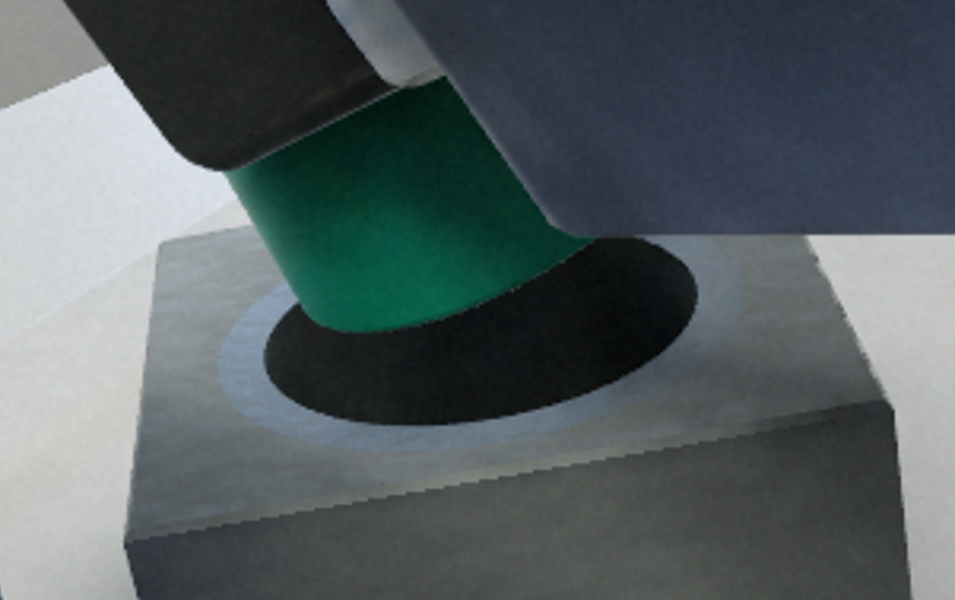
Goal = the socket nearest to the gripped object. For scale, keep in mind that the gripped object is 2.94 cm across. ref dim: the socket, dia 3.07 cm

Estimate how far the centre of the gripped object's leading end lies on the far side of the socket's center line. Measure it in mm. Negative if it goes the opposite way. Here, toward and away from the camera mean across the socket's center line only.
-0.4

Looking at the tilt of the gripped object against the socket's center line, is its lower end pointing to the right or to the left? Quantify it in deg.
17 degrees right

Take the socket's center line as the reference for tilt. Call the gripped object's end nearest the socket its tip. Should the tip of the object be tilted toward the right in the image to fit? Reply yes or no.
no

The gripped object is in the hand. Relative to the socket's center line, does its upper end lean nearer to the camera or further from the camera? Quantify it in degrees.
0 degrees
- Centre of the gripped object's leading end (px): (492, 208)
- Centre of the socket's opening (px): (478, 318)
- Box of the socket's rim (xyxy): [263, 226, 697, 425]
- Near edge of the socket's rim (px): (494, 419)
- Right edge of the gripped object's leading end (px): (687, 111)
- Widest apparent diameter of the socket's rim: 438 px
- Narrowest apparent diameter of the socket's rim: 187 px
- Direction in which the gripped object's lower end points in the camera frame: [0.47, 0.79, 0.39]
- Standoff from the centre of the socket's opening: 8.3 mm
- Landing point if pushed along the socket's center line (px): (510, 315)
